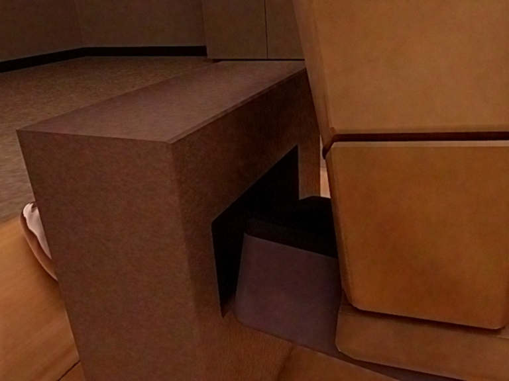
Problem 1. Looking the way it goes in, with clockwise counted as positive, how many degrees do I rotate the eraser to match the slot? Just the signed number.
-18
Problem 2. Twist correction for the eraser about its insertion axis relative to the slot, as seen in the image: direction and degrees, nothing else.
counterclockwise 18°
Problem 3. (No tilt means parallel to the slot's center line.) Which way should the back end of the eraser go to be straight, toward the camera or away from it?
Toward the camera, by 2°.
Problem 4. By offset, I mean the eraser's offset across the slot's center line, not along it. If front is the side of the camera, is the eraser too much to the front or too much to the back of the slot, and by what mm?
Too much to the back, 1.6 mm.
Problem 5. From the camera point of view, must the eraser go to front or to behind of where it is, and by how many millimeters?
To front, 1.6 mm
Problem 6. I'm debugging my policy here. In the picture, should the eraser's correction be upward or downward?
Upward
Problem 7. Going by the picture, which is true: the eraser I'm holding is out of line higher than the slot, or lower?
lower
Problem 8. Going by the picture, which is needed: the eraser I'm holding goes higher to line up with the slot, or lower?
higher
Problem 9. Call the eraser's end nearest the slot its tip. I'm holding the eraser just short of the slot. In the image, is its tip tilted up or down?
Up
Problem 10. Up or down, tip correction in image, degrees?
Down 4°
